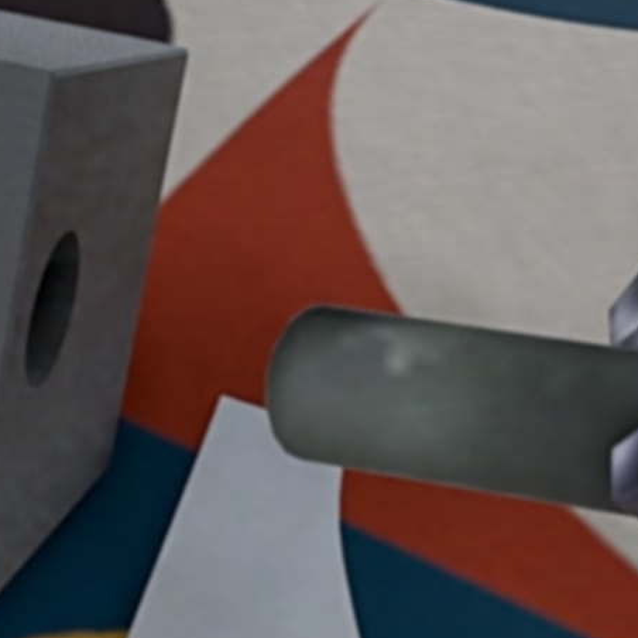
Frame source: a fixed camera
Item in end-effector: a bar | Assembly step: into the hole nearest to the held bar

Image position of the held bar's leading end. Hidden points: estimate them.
(266, 375)

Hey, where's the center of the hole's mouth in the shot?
(53, 309)

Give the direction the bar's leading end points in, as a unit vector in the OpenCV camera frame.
[-0.95, -0.14, 0.26]

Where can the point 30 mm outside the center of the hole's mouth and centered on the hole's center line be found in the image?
(337, 381)

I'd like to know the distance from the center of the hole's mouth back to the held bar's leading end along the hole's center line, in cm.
2.29 cm

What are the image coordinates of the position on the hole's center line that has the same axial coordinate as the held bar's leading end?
(267, 364)

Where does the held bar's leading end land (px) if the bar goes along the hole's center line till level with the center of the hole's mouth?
(56, 321)

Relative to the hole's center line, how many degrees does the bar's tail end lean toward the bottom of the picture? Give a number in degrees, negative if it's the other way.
-5

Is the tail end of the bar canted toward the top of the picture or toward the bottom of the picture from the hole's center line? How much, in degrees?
up, 5 degrees

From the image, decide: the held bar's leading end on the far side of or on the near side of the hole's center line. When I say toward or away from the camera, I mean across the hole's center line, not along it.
far side

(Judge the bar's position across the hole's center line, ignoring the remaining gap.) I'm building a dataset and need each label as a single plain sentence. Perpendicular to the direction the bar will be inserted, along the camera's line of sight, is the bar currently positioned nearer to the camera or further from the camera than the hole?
It is positioned further from the camera.

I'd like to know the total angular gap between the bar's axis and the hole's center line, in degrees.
5 degrees
